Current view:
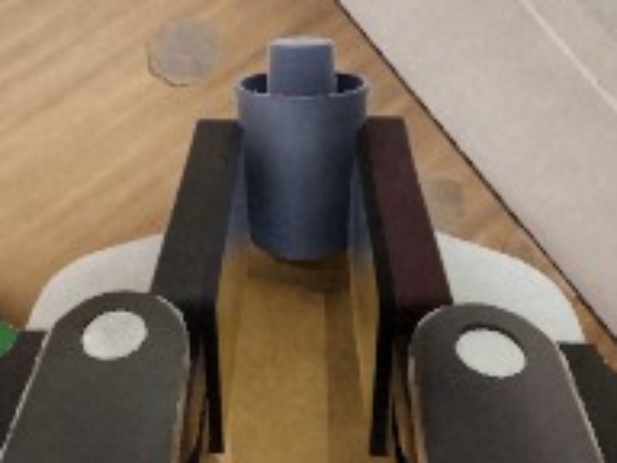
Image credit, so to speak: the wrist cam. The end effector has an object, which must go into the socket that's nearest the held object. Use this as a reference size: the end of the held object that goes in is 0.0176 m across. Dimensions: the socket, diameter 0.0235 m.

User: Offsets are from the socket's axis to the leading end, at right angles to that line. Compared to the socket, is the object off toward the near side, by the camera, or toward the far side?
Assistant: Toward the near side, 15.3 mm.

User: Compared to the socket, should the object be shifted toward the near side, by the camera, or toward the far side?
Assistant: Toward the far side, 15.3 mm.

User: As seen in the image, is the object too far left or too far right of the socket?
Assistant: Too far left

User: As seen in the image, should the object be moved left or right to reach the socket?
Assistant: Right

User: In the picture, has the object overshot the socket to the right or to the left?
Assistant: It has overshot to the left.
